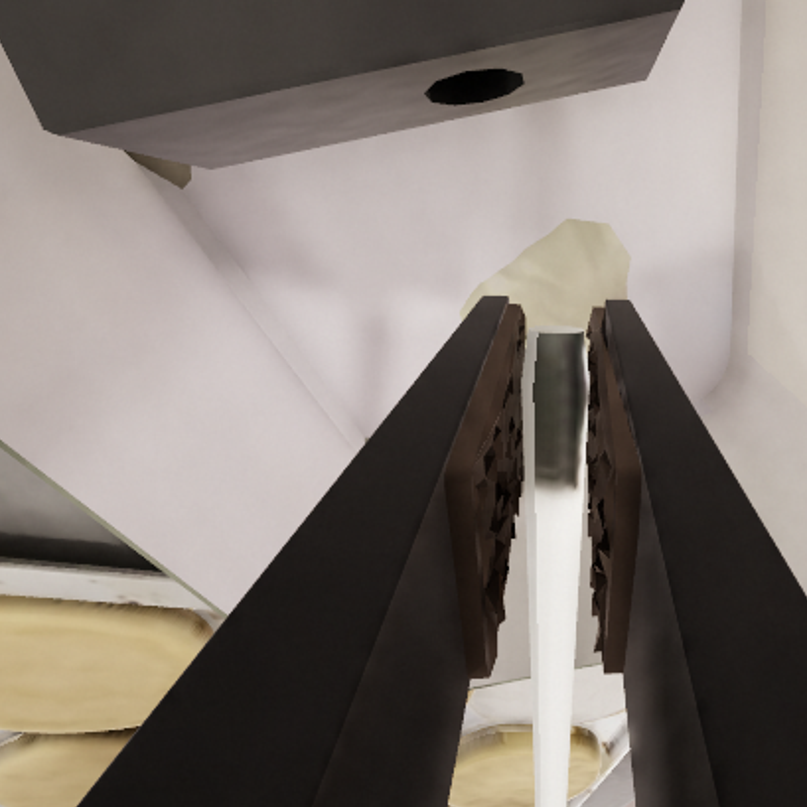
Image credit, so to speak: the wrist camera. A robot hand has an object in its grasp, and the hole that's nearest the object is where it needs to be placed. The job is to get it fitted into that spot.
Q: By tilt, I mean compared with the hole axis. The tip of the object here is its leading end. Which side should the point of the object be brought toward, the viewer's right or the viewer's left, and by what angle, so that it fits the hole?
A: The viewer's left, 14°

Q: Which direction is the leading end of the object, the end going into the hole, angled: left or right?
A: right

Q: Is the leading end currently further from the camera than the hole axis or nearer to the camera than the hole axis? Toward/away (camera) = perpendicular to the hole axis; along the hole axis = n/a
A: further
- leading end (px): [556, 329]
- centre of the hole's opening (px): [475, 88]
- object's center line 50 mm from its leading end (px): [551, 630]
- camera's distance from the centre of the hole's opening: 7.1 cm
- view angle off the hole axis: 74°
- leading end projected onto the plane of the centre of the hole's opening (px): [498, 88]
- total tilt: 14°
